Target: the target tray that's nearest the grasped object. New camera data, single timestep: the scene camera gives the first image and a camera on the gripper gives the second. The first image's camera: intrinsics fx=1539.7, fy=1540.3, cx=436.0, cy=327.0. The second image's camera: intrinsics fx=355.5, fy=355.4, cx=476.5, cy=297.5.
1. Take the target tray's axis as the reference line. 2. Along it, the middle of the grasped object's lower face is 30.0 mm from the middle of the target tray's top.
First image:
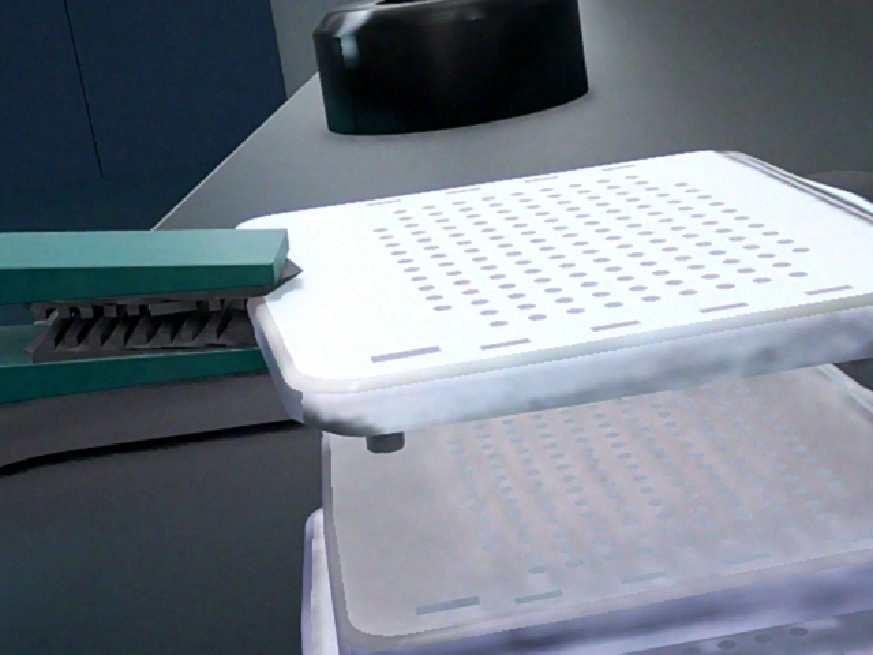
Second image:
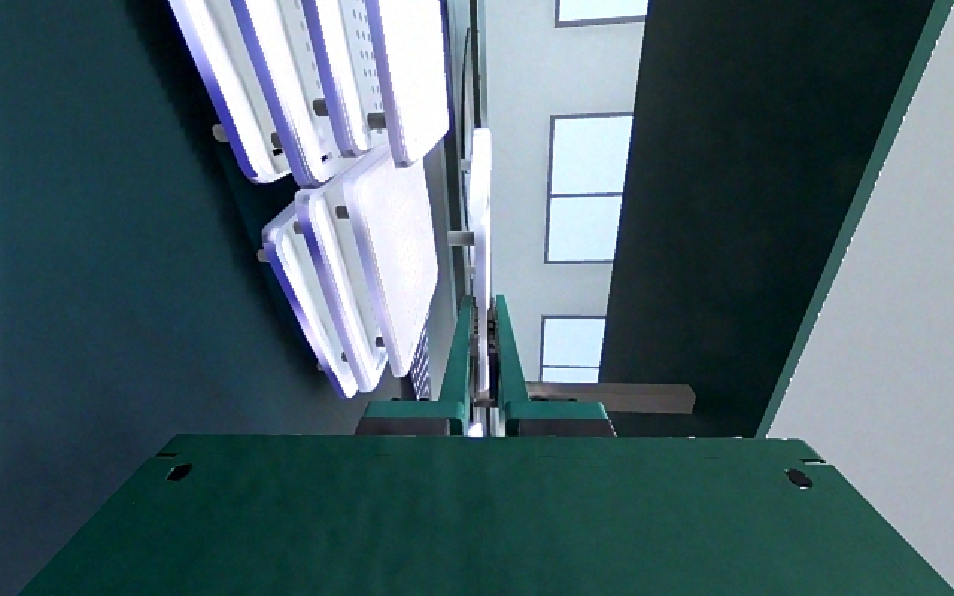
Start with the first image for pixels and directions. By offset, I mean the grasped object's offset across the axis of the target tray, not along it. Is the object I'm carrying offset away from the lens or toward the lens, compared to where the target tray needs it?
It's offset toward the lens.
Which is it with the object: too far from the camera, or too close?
Too close to the camera, 4.6 mm.
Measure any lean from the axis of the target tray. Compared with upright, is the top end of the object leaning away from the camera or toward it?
toward
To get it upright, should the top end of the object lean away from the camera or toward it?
away
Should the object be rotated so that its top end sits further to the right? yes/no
no
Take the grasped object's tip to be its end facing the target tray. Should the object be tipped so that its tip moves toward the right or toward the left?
Its tip should move toward the right.
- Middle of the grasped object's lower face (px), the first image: [560, 333]
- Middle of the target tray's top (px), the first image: [623, 464]
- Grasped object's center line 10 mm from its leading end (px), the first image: [556, 283]
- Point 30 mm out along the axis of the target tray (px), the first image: [605, 321]
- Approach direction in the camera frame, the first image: [0.15, 0.95, 0.27]
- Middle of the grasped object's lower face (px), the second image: [459, 258]
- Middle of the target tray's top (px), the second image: [413, 247]
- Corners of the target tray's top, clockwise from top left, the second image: [355, 182], [420, 129], [439, 277], [405, 385]
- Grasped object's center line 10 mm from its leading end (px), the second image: [476, 258]
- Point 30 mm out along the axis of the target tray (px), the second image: [460, 246]
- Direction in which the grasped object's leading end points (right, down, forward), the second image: [-1.00, -0.01, 0.04]
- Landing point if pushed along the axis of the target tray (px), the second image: [410, 259]
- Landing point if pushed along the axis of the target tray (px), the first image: [579, 478]
